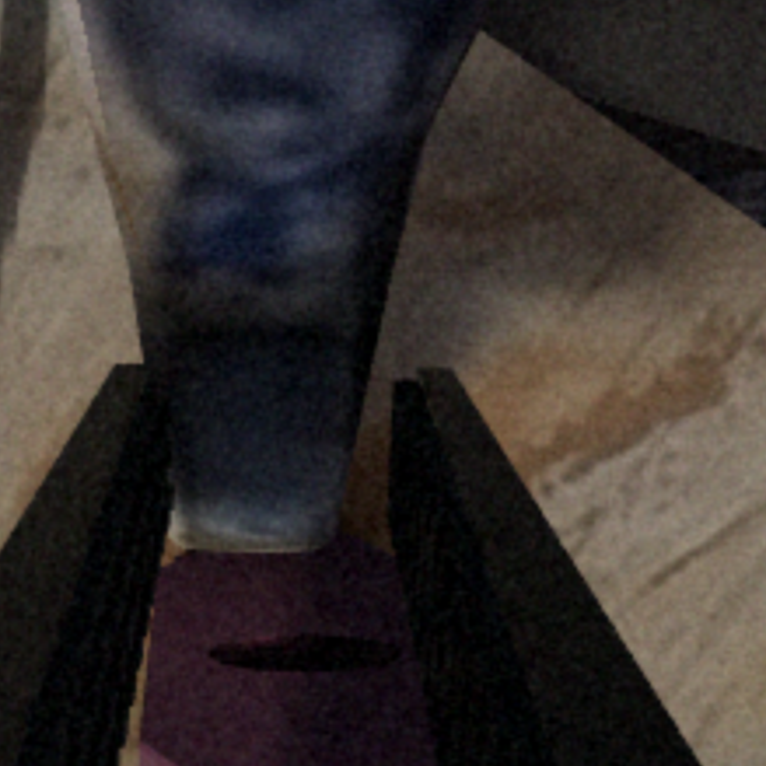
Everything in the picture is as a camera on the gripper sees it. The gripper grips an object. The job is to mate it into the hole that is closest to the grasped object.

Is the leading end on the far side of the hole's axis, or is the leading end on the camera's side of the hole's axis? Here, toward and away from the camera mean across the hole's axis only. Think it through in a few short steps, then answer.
Leading end at (250, 549), hole at (307, 653)
Gap along the axis ≈ 9.0 mm
Pushed straight in, it lands at (247, 582)
Its miss has a component of 58.1 px away from the camera
Scale that way ≈ 5.4 px/mm
Offset = 58.1 / 5.4 = 10.8 mm
=> far side
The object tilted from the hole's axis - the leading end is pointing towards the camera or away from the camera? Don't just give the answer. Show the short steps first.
Leading end at (250, 549)
50 mm back along its center line: (265, 412)
If it were straight, that would be at (275, 311)
The difference has a component of 83.2 px towards the camera
At about 4.96 px/mm, that's 83.2 / 4.96 = 16.8 mm
Its tail end leans asin(16.8 / 50) = 20° that way, so its leading end points away from the camera
=> away
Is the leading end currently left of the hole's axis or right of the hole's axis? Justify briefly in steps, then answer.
Leading end at (250, 549), hole at (307, 653)
Gap along the axis ≈ 9.0 mm
Pushed straight in, it lands at (247, 582)
Its miss has a component of 69.3 px left
Scale that way ≈ 5.96 px/mm
Offset = 69.3 / 5.96 = 11.6 mm
=> left
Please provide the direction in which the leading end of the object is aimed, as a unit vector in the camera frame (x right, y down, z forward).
[-0.04, 0.64, 0.77]
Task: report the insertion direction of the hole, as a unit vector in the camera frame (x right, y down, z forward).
[-0.07, 0.86, 0.51]
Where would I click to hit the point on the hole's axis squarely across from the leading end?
(313, 619)
